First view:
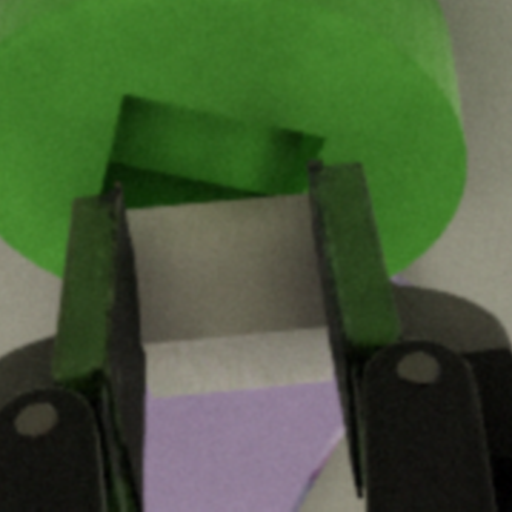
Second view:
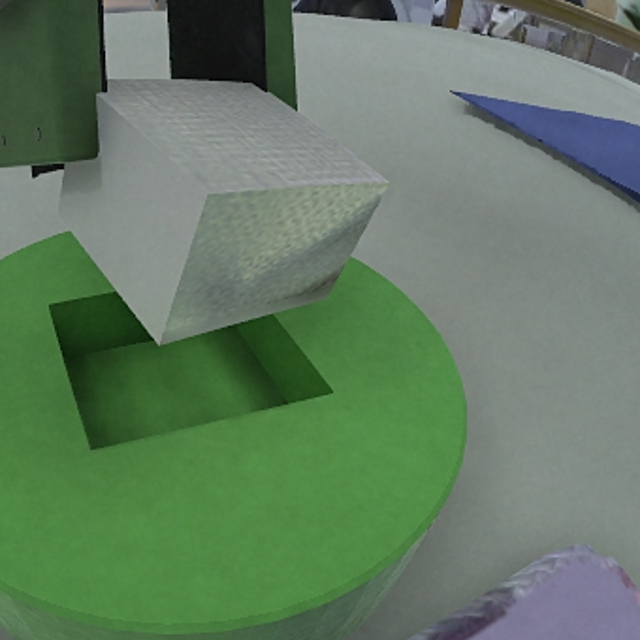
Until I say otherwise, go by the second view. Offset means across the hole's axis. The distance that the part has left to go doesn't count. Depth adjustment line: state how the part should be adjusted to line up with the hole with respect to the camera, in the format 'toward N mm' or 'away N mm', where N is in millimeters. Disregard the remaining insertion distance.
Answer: toward 4 mm
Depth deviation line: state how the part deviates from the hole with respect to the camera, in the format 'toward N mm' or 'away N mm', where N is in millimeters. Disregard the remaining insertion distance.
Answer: away 4 mm
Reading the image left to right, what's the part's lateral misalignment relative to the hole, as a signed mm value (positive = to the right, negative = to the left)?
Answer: +2 mm
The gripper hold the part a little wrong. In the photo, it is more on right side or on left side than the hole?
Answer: Right side
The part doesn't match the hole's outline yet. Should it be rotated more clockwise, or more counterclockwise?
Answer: It should be rotated more clockwise.
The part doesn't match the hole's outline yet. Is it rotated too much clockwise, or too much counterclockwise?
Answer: It's rotated too much counterclockwise.
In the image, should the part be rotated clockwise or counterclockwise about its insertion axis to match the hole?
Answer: clockwise
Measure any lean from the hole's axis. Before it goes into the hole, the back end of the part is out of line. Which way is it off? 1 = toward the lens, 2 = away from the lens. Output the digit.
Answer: 1
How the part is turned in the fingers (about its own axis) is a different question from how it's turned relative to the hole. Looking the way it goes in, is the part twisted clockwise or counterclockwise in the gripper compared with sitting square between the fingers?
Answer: It's twisted clockwise in the gripper.
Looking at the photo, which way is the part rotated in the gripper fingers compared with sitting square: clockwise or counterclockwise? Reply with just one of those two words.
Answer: clockwise
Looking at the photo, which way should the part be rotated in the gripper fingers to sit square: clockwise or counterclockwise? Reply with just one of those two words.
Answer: counterclockwise
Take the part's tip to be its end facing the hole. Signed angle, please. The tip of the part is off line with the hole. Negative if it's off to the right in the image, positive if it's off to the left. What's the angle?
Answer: 14°
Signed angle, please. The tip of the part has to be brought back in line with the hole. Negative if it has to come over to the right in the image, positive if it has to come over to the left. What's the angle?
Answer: -14°
